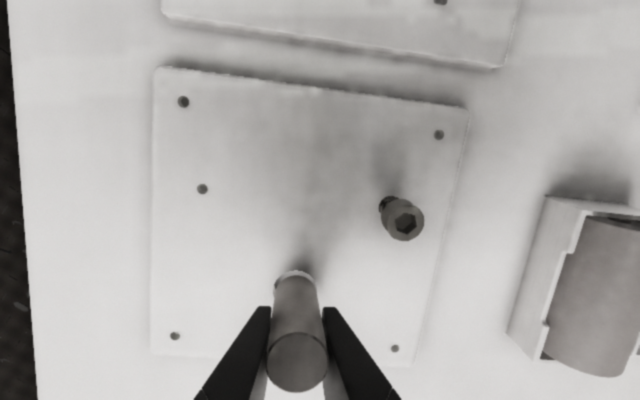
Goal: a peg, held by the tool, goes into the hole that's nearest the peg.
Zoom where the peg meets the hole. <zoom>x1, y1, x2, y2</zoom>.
<zoom>200, 220, 380, 400</zoom>
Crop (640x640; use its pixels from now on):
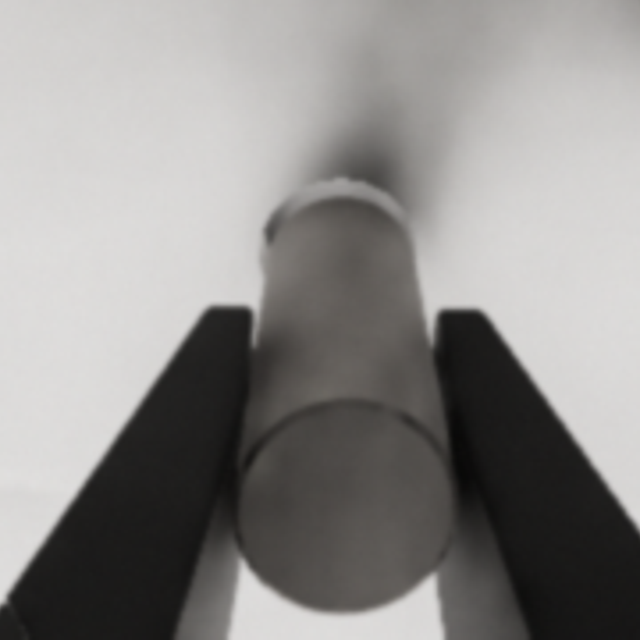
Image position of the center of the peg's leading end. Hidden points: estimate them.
[340, 267]
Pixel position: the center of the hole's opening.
[338, 251]
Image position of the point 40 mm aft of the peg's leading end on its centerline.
[344, 447]
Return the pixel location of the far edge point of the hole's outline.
[341, 320]
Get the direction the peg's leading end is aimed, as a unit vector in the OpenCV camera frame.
[-0.07, -0.09, 0.99]
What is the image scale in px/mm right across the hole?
9.0
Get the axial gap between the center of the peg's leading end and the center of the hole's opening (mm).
3 mm
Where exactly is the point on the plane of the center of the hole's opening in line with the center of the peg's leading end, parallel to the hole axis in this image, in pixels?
[340, 252]
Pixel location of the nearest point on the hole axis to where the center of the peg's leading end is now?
[338, 266]
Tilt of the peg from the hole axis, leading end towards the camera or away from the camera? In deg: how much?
away, 10°
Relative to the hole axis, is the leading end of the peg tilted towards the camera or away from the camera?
away
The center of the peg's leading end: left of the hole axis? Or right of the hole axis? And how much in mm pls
0 mm
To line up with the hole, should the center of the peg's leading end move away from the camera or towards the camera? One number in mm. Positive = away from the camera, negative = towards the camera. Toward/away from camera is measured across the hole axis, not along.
0
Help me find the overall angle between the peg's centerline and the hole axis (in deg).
10°
